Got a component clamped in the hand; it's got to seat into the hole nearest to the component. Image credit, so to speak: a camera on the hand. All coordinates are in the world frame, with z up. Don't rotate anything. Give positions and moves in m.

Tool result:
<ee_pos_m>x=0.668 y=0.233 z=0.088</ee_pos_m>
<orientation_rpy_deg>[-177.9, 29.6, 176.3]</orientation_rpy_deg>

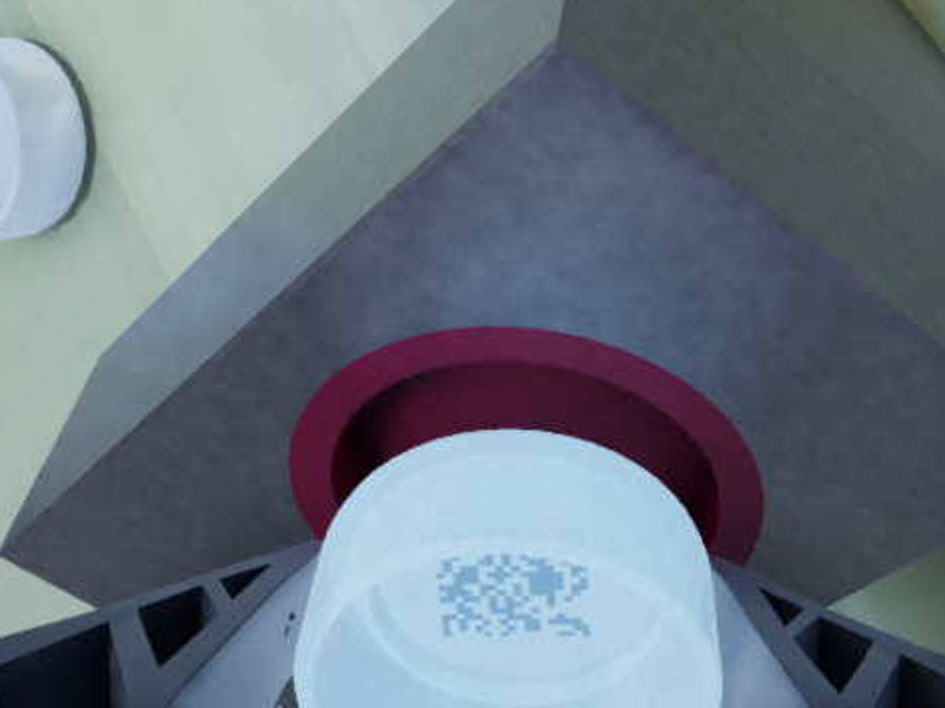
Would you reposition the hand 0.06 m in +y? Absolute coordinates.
x=0.668 y=0.293 z=0.088
